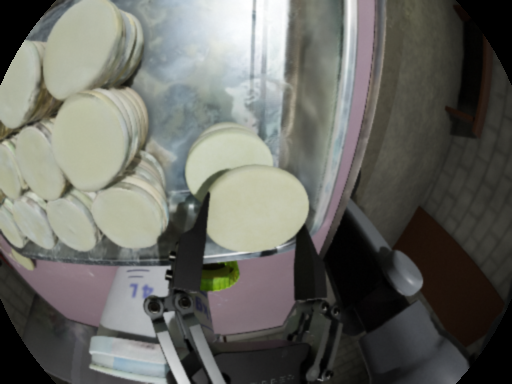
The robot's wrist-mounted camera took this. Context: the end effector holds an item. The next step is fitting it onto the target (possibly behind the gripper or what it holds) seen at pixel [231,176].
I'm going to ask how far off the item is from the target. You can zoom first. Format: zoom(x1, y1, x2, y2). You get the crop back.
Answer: zoom(130, 100, 350, 320)
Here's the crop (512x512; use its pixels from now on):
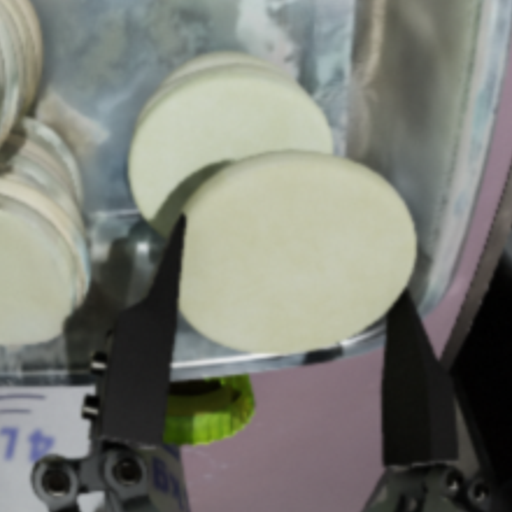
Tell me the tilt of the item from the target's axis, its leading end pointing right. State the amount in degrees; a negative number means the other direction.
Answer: 0
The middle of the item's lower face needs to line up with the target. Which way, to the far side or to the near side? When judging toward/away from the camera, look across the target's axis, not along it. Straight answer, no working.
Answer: near side
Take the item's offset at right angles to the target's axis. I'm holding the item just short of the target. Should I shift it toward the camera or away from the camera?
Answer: I should shift it toward the camera.
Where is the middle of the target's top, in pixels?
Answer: (235, 177)
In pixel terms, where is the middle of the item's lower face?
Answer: (293, 257)
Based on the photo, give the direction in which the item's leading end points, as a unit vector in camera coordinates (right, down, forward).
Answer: [-0.20, -0.54, 0.82]
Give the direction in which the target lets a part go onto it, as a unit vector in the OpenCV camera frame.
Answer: [-0.21, -0.53, 0.82]
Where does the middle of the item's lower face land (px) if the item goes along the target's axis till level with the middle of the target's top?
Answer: (273, 199)
